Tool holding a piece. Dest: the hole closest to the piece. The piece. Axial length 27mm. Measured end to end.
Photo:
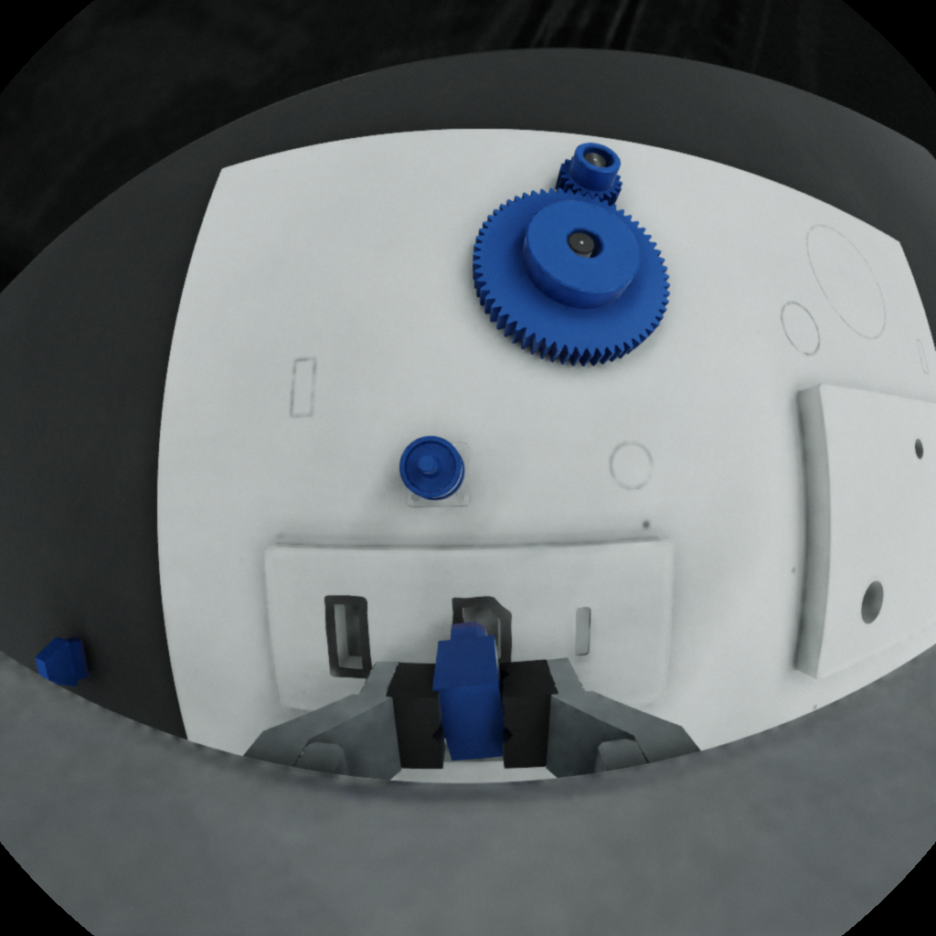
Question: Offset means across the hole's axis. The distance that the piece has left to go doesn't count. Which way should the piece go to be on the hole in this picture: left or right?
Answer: right
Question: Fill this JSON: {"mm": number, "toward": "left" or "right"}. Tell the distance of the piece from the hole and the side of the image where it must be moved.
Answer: {"mm": 2.5, "toward": "right"}
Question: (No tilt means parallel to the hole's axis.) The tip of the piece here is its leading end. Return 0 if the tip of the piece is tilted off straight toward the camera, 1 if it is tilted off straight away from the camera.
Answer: 0
